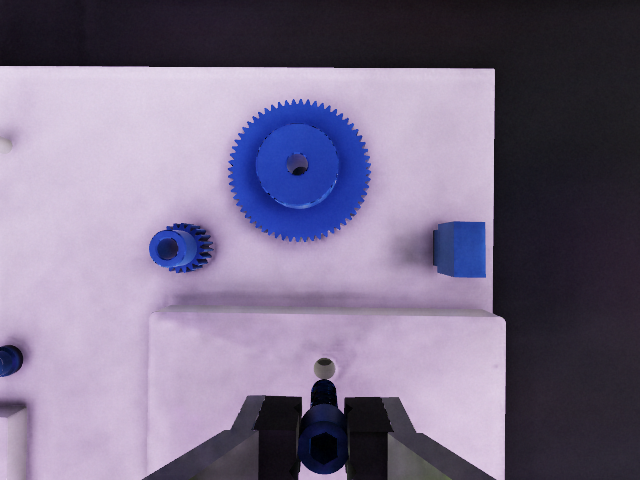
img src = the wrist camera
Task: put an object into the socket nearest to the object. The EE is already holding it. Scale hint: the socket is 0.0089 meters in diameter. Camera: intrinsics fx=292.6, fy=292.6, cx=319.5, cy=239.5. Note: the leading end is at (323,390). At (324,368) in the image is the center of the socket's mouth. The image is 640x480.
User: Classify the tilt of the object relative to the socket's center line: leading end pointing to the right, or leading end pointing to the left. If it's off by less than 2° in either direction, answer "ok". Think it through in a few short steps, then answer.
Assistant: Leading end at (323,390)
20 mm back along its center line: (323,428)
If it were straight, that would be at (323,430)
The difference has a component of 0.6 px to the left
At about 3.85 px/mm, that's 0.6 / 3.85 = 0.2 mm
Its tail end leans asin(0.2 / 20) = 1° that way, so its leading end points to the right
Answer: ok
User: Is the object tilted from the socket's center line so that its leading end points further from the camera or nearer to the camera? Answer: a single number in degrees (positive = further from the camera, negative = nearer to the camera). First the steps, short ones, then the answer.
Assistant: If it were straight, the object would be seen about 27° from end-on
It's seen about 26° from end-on
Its tail end leans 27 - 26 = 1° nearer to the camera, so its leading end points further from the camera
Answer: 1
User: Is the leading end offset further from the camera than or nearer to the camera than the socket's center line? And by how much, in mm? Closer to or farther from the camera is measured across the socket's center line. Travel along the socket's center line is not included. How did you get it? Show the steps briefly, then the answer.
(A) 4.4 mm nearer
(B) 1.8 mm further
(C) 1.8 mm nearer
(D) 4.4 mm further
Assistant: Leading end at (323,390), socket at (324,368)
Gap along the axis ≈ 26.8 mm
Pushed straight in, it lands at (323,358)
Its miss has a component of 10.5 px nearer to the camera
Scale that way ≈ 2.39 px/mm
Offset = 10.5 / 2.39 = 4.4 mm
Answer: A
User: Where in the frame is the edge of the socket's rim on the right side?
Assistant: (335,368)
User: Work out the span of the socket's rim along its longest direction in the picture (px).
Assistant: 22 px
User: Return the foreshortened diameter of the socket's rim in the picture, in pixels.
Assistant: 21 px
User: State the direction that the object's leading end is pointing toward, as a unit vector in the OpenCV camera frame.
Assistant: [0.02, 0.02, 1.00]
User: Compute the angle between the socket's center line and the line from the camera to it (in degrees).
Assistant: 23°
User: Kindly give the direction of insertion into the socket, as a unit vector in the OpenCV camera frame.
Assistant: [0.01, 0.00, 1.00]
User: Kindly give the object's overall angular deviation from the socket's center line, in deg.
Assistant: 1°
